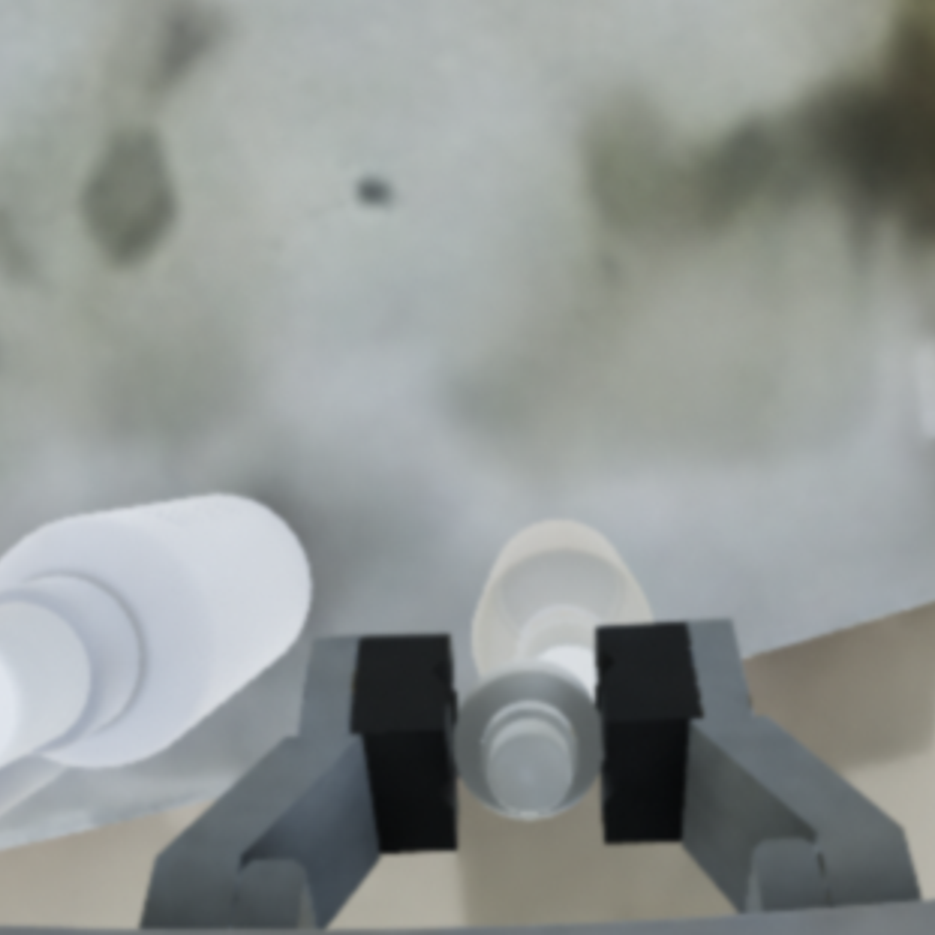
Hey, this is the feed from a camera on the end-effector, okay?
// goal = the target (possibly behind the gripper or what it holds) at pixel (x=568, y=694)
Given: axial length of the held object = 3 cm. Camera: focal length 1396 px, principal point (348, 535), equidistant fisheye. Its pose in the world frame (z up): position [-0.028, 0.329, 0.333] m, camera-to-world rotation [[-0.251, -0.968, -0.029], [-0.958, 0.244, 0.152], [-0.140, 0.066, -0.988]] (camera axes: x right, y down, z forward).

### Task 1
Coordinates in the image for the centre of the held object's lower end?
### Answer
(528, 727)
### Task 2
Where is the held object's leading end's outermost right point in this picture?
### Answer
(598, 728)
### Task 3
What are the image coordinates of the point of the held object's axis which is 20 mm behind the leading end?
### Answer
(529, 756)
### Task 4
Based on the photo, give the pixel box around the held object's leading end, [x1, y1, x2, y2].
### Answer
[458, 658, 598, 796]
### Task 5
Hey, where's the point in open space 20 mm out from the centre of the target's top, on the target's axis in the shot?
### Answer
(571, 729)
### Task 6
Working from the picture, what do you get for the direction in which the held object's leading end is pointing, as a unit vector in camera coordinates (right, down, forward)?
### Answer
[0.12, 0.00, 0.99]
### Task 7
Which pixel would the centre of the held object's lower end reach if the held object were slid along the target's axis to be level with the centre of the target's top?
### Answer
(528, 723)
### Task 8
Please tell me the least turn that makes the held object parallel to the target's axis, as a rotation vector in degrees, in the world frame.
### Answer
[-2, -3, 0]
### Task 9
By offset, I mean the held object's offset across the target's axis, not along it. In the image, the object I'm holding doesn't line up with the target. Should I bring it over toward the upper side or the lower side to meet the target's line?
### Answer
upper
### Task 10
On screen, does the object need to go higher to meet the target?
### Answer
Yes
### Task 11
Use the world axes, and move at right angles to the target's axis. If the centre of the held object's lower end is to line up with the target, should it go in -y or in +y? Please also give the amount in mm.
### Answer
5.1 mm -y
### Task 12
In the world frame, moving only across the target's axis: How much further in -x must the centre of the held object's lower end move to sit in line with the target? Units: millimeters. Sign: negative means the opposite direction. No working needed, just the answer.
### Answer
-2.2
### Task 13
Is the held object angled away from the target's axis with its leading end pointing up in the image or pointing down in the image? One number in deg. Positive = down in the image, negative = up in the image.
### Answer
+4
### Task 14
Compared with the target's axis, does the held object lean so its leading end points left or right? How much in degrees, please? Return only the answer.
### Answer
1 degree left
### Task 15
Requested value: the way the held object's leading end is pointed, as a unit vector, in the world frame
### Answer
[-0.06, 0.03, -1.00]
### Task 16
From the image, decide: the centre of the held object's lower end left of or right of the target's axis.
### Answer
left
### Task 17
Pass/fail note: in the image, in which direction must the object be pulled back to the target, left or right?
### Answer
Right
